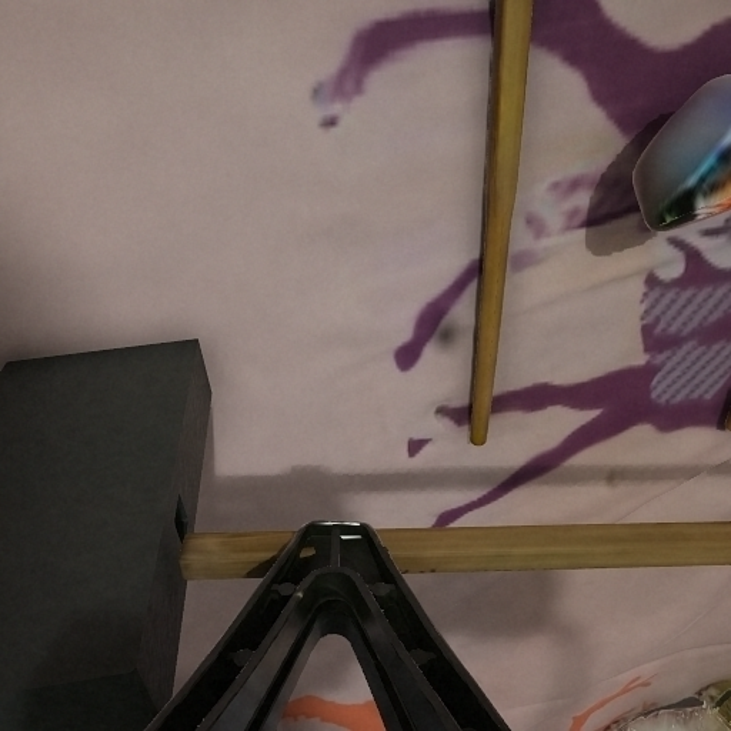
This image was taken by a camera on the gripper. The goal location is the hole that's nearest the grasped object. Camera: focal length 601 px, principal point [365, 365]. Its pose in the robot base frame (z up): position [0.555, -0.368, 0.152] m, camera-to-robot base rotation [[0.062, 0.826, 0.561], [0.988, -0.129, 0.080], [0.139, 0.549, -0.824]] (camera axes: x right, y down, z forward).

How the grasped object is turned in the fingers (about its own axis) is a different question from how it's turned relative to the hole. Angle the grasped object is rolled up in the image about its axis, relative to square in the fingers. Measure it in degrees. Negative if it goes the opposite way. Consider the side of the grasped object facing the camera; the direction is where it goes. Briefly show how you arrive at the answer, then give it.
Across its leading end, its midline runs from [179, 570] to [186, 542]
Square in the fingers, that would run from [179, 570] to [186, 543]
So it's rolled about 1° down in the image
Answer: -1
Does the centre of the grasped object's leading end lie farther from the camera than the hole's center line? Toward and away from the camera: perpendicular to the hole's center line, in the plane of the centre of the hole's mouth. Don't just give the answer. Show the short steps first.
Leading end at [182, 556], hole at [181, 521]
Gap along the axis ≈ 2.2 mm
Pushed straight in, it lands at [171, 558]
Its miss has a component of 12.9 px closer to the camera
Scale that way ≈ 1.32 px/mm
Offset = 12.9 / 1.32 = 9.8 mm
Answer: no
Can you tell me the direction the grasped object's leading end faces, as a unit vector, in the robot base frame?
[-0.09, -0.99, -0.09]
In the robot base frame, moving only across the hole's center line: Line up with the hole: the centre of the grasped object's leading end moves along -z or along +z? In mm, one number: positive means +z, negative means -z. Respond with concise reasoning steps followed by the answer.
Move down in the image ≈ -6.7 mm, along [0.67, 0.00, 0.74]
Move farther from the camera ≈ 9.8 mm, along [0.74, 0.00, -0.67]
z: -6.7 × 0.74 + 9.8 × -0.67 = -11.5 mm
Answer: -11.5
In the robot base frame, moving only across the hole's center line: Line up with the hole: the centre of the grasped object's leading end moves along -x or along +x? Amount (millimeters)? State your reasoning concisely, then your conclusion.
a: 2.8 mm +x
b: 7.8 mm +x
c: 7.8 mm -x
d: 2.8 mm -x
Move down in the image ≈ -6.7 mm, along [0.67, 0.00, 0.74]
Move farther from the camera ≈ 9.8 mm, along [0.74, 0.00, -0.67]
x: -6.7 × 0.67 + 9.8 × 0.74 = 2.8 mm
Answer: a
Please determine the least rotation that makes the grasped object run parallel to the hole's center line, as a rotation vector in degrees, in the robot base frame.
[-5, 0, 5]
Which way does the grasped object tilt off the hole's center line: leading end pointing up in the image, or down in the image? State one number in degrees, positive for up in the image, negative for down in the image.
7
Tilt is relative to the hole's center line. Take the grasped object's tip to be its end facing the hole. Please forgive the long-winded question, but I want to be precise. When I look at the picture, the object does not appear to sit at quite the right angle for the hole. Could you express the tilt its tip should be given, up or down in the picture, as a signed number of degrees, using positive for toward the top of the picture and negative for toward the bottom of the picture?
-7°
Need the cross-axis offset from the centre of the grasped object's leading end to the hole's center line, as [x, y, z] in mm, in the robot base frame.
[2.7, 0.0, -11.6]
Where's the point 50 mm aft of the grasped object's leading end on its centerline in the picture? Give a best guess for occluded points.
[445, 550]
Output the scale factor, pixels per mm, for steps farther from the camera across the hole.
1.2
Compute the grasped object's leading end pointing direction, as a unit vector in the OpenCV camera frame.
[-1.00, 0.00, -0.06]
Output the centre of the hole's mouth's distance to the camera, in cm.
13.4 cm
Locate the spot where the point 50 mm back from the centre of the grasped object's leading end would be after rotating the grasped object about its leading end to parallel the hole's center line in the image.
[442, 517]
